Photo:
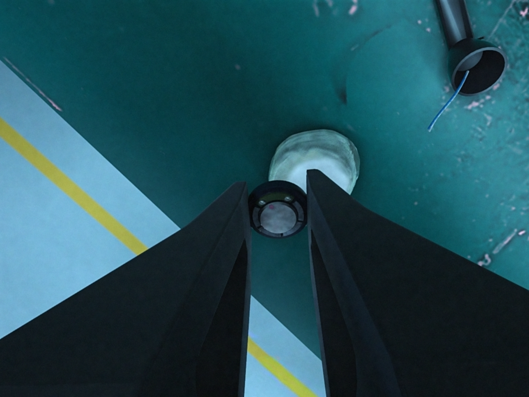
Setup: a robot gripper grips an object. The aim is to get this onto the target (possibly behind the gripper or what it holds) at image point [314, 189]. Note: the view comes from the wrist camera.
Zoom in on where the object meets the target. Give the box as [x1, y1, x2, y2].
[150, 30, 430, 310]
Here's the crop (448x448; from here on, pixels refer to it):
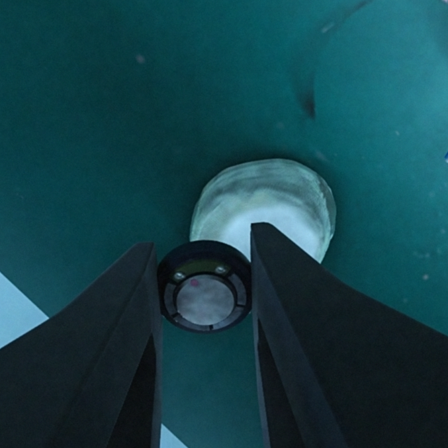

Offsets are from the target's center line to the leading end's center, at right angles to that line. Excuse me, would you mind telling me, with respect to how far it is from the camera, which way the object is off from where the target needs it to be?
Too near the camera

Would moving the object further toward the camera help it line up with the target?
No

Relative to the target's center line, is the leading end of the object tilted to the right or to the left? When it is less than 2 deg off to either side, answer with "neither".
neither

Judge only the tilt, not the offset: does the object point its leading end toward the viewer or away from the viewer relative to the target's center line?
Toward

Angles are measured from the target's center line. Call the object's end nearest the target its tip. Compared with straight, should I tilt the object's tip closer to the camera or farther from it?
Farther from the camera.

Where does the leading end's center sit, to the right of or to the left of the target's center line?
Left

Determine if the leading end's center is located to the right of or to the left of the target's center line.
Left

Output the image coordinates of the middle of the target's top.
[262, 254]

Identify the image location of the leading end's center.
[205, 283]

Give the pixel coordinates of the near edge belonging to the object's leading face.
[200, 239]

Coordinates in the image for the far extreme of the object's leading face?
[208, 324]

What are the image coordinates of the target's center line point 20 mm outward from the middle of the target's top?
[271, 319]

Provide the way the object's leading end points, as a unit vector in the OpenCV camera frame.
[0.02, -0.55, 0.83]

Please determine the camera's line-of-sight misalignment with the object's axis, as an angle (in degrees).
35 deg

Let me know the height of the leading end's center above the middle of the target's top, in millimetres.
14.9 mm

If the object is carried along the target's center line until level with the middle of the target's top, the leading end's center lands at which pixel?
[205, 238]

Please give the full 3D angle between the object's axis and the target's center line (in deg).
3 deg

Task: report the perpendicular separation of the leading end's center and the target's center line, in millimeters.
10.6 mm
